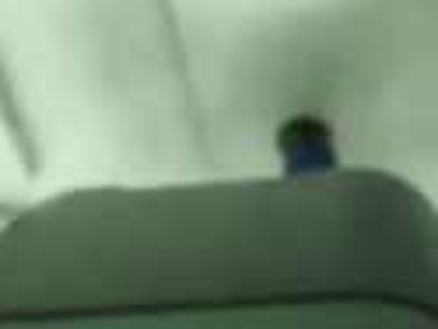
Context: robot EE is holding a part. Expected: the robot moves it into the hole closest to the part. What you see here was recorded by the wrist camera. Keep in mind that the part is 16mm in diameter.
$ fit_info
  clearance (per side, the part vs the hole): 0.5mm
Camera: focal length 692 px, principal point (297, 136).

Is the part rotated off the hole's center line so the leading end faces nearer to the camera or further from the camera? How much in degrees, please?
4° nearer
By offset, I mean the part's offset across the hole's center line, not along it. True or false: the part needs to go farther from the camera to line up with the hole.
False
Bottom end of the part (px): (310, 160)
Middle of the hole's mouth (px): (305, 141)
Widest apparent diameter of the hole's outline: 59 px
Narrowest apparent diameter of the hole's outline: 48 px
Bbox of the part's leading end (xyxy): [282, 139, 338, 180]
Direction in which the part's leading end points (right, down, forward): [0.02, -0.64, 0.77]
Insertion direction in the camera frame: [0.12, -0.57, 0.81]
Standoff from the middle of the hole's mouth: 3.3 mm
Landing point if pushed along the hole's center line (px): (311, 153)
